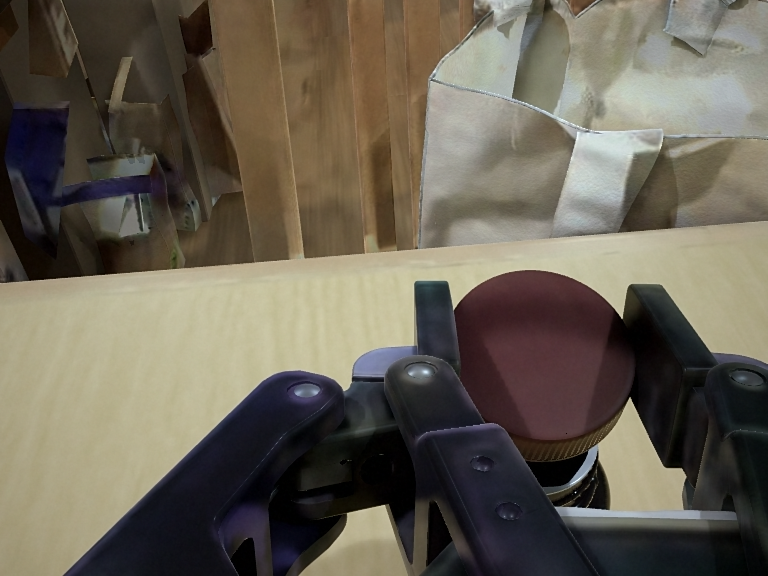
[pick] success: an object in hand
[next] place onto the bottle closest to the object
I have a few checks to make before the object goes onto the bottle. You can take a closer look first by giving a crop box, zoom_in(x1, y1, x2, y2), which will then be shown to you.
zoom_in(340, 190, 670, 520)
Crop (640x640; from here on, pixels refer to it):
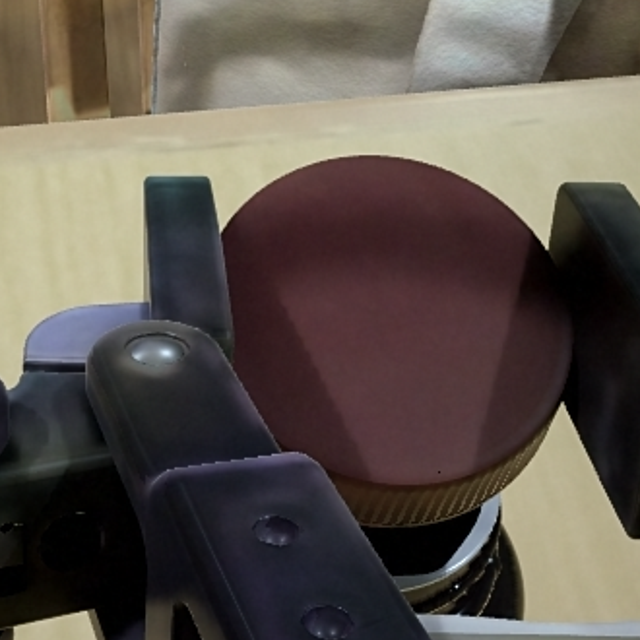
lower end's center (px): [371, 351]
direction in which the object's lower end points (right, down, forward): [0.00, 0.52, 0.85]
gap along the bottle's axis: 26 mm
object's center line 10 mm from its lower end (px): [386, 311]
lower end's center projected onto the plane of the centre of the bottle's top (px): [355, 489]
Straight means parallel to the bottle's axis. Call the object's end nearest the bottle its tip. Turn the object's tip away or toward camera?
toward
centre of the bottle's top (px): [359, 471]
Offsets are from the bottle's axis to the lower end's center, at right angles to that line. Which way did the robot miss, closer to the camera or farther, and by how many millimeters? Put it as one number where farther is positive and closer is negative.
-3 mm
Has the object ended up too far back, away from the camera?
No
